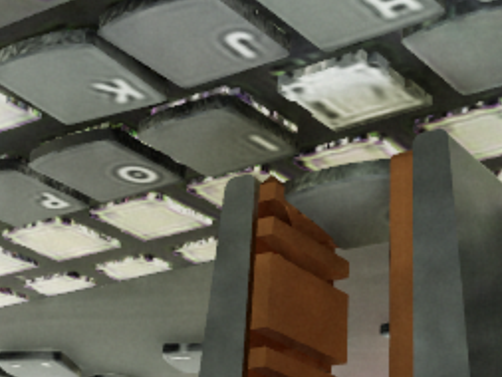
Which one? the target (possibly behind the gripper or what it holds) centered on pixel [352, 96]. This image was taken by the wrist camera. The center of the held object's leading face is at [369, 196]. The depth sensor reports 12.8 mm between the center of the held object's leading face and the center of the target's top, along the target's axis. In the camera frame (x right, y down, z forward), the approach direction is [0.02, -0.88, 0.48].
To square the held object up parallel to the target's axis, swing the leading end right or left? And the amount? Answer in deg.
1° left
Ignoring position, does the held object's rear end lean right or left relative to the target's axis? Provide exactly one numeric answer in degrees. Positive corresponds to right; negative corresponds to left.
-1
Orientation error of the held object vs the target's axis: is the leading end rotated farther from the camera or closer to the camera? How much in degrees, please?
4° farther
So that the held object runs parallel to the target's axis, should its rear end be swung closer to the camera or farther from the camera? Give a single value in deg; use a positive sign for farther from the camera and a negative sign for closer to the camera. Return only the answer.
4
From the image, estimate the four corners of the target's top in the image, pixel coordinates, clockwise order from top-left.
[270, 86], [370, 55], [432, 105], [336, 132]
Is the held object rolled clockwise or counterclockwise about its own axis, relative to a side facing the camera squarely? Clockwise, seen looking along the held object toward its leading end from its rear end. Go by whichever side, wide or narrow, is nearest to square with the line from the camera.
Counterclockwise
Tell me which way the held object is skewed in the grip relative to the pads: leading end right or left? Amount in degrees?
Can't tell exactly from this view: somewhere between 23° left and 5° right. A closer look or another angle would help.
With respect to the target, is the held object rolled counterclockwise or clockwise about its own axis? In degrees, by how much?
5° clockwise
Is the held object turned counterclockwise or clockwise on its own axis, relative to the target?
Clockwise
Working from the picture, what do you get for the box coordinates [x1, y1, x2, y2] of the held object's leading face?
[274, 151, 460, 235]
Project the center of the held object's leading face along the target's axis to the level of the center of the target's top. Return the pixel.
[372, 95]
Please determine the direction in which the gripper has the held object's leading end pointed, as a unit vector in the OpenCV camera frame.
[0.04, -0.84, 0.54]
